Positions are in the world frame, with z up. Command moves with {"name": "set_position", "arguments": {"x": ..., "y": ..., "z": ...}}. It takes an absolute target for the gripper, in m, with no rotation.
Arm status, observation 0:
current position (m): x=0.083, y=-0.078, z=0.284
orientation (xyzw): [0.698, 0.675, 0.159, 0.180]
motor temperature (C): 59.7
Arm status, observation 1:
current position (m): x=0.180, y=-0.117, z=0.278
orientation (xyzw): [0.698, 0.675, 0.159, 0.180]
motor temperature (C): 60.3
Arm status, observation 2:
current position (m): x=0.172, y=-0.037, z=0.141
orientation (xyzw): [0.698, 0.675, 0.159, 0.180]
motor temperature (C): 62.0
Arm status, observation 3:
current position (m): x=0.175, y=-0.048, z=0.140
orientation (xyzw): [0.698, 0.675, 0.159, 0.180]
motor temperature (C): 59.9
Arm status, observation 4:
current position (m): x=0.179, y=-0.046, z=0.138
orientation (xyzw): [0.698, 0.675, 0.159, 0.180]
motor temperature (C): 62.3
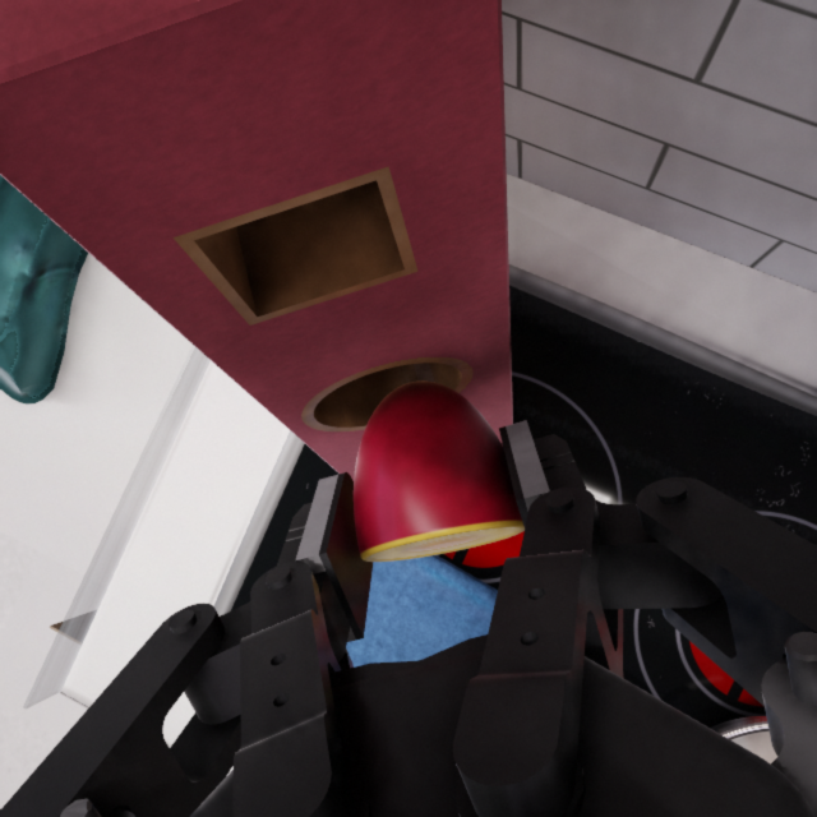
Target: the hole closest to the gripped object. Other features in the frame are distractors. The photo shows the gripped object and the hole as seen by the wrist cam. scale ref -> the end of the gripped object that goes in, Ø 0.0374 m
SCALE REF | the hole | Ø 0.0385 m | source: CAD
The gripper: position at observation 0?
x=0.083, y=-0.078, z=0.284
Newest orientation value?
[0.698, 0.675, 0.159, 0.180]
